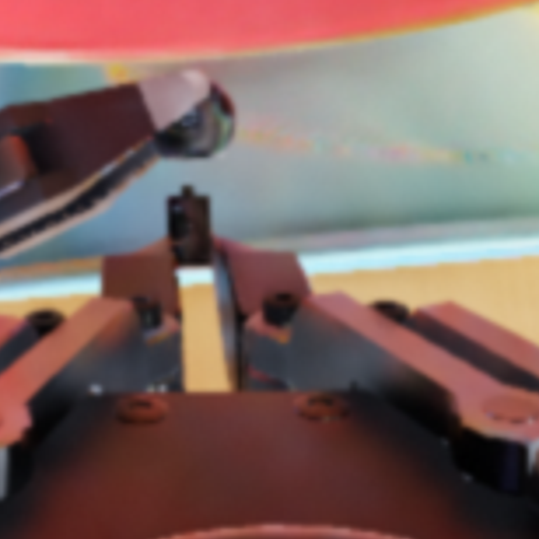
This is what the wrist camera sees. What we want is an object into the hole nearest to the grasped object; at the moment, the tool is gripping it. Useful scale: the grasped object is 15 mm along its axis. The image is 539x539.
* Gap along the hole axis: 6.2 mm
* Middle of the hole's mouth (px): x=194, y=156
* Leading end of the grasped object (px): x=187, y=186
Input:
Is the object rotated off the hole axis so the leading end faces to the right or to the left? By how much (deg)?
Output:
3° right
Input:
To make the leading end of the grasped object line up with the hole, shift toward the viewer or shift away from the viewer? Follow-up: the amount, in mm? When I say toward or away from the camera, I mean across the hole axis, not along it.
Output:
Hard to tell from this view: probably between 10.0 mm toward and 17.0 mm away. I'd look again from closer, or from another side.
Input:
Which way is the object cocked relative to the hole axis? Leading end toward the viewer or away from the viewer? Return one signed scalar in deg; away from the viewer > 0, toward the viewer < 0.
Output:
3
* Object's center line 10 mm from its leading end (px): x=189, y=240
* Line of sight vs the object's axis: 82°
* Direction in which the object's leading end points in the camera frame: [-0.03, -0.96, 0.28]
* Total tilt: 4°
